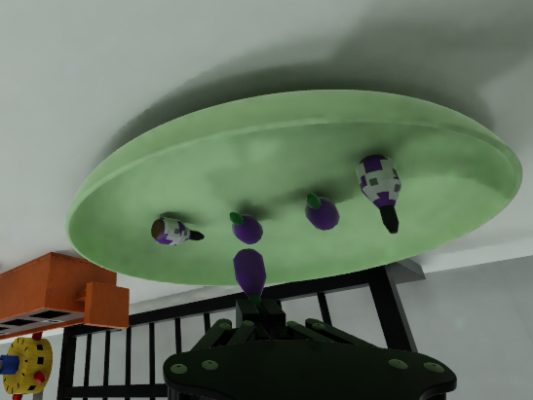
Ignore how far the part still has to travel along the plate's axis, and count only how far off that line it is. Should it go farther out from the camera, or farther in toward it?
Farther in toward the camera, 12.5 mm.
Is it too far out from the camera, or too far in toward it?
Too far out from the camera, 12.5 mm.
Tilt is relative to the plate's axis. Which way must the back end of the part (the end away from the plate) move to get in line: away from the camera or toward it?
Away from the camera
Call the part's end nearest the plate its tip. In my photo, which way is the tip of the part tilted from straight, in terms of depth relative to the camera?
Away from the camera
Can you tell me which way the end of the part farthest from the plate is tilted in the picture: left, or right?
Right
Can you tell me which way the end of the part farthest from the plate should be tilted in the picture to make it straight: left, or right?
Left
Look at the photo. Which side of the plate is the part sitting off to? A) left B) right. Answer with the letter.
A
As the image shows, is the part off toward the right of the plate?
No
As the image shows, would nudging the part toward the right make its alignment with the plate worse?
No
